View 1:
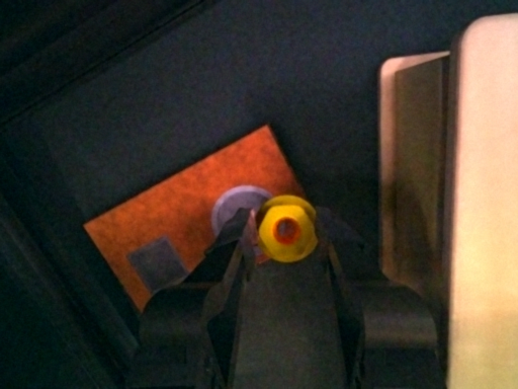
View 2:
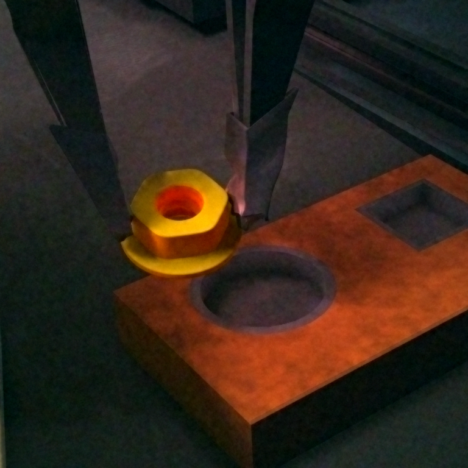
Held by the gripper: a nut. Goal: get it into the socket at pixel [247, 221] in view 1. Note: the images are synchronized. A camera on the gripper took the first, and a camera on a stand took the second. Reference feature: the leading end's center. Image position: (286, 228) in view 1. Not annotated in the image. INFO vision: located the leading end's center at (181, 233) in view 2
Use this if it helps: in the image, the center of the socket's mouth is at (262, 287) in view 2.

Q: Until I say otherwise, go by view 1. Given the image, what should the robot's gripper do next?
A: Swing the nut's back end 3° to the right and 13° away from the viewer, pivoting on its leading end. Move the nut 22.0 mm to the left and 9.9 mm away from the viewer. Then push it straight in.
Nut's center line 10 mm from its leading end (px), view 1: (286, 230)
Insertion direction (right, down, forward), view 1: [0.08, -0.24, 0.97]
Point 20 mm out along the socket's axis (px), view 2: (260, 232)
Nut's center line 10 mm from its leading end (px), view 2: (179, 209)
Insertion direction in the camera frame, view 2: [0.05, 0.83, 0.56]
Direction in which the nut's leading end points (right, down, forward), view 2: [0.00, 0.67, 0.74]
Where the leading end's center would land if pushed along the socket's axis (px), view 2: (187, 307)
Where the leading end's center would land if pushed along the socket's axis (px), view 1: (286, 213)
